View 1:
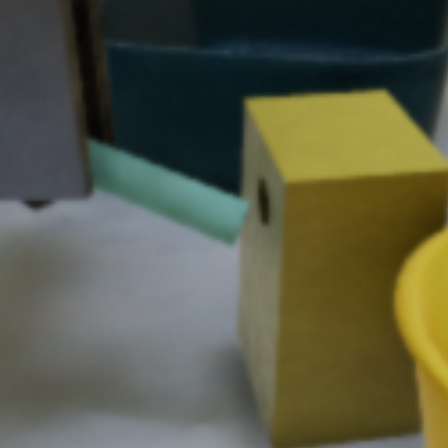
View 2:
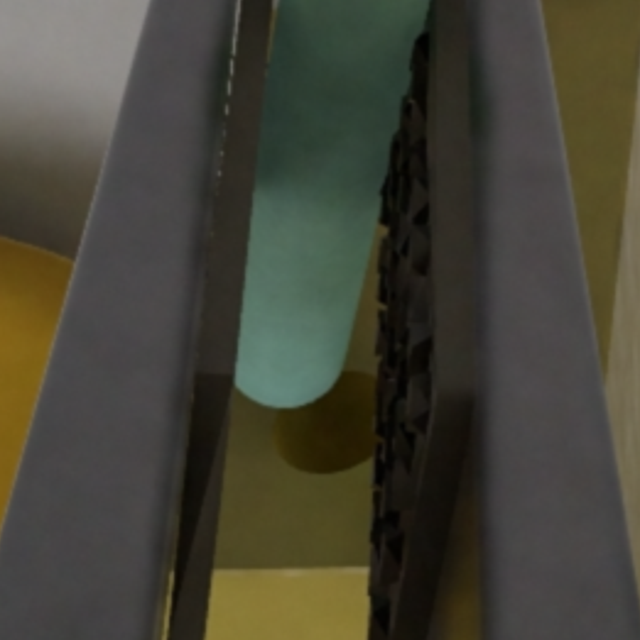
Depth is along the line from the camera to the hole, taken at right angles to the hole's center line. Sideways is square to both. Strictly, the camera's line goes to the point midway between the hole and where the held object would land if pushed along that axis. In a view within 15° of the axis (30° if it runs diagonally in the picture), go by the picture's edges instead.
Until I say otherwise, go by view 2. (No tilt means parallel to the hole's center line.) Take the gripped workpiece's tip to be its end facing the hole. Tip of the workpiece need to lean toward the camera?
Yes
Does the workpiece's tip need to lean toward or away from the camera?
It needs to lean toward the camera.
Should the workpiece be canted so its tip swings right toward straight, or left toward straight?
Right
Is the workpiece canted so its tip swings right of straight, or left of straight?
Left
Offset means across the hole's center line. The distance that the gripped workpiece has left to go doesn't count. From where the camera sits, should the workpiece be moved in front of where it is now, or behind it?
in front
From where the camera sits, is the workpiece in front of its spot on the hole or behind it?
behind
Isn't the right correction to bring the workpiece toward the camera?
Yes
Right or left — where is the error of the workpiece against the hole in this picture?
Left
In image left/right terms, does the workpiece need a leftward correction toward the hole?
No
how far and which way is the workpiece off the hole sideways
1.9 mm left
